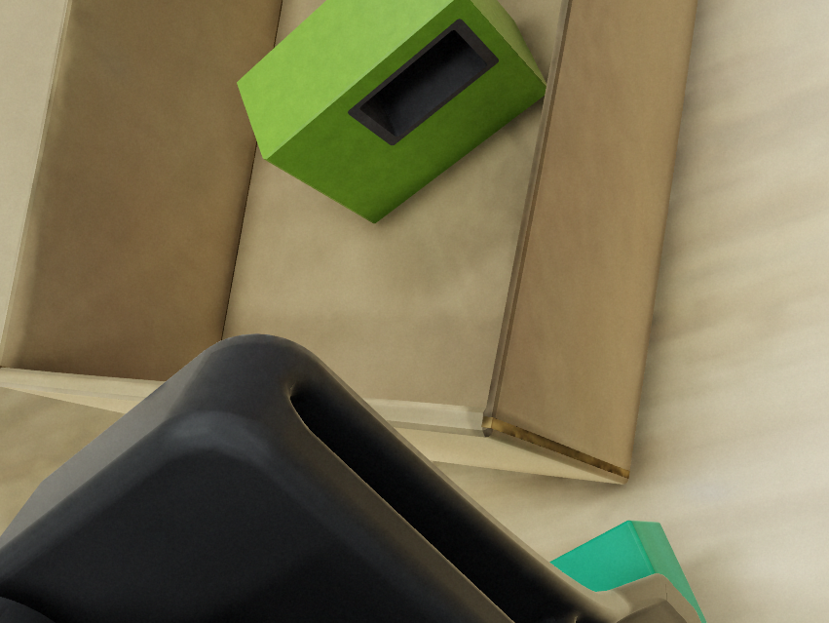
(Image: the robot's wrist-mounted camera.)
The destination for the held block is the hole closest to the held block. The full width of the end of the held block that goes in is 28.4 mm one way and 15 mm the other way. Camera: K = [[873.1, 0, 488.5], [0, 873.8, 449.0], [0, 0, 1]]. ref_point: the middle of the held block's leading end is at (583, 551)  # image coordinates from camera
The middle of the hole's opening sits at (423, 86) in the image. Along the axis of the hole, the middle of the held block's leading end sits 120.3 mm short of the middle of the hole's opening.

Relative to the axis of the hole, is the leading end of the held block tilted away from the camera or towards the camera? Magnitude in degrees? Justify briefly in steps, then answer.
Leading end at (583, 551)
10 mm back along its center line: (604, 600)
If it were straight, that would be at (603, 600)
The difference has a component of 0.1 px away from the camera
At about 0.75 px/mm, that's 0.1 / 0.75 = 0.1 mm
Its tail end leans asin(0.1 / 10) = 1° that way, so its leading end points towards the camera
So: towards, 1°
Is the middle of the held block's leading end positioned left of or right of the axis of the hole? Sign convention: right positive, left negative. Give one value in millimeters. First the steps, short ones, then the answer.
Leading end at (583, 551), hole at (423, 86)
Gap along the axis ≈ 120.3 mm
Pushed straight in, it lands at (388, 92)
Its miss has a component of 34.5 px left
Scale that way ≈ 4.17 px/mm
Offset = 34.5 / 4.17 = 8.3 mm
So: -8.3
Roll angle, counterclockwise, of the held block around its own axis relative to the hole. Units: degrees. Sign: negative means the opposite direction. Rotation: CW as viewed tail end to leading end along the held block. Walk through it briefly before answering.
Across its leading end, its midline runs from (525, 582) to (645, 519)
Matched to the hole, that would run from (523, 582) to (646, 519)
So it's rolled about 4° counterclockwise
So: 4
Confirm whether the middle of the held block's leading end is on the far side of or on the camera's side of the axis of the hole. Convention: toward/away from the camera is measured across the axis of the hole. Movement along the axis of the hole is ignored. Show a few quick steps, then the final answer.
Leading end at (583, 551), hole at (423, 86)
Gap along the axis ≈ 120.3 mm
Pushed straight in, it lands at (388, 92)
Its miss has a component of 10.0 px towards the camera
Scale that way ≈ 3.02 px/mm
Offset = 10.0 / 3.02 = 3.3 mm
So: camera's side
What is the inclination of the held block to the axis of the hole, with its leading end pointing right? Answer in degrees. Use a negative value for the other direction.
0
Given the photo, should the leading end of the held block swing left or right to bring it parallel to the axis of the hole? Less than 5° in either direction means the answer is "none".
none
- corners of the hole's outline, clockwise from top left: (358, 108), (453, 28), (488, 64), (397, 137)
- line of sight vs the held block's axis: 79°
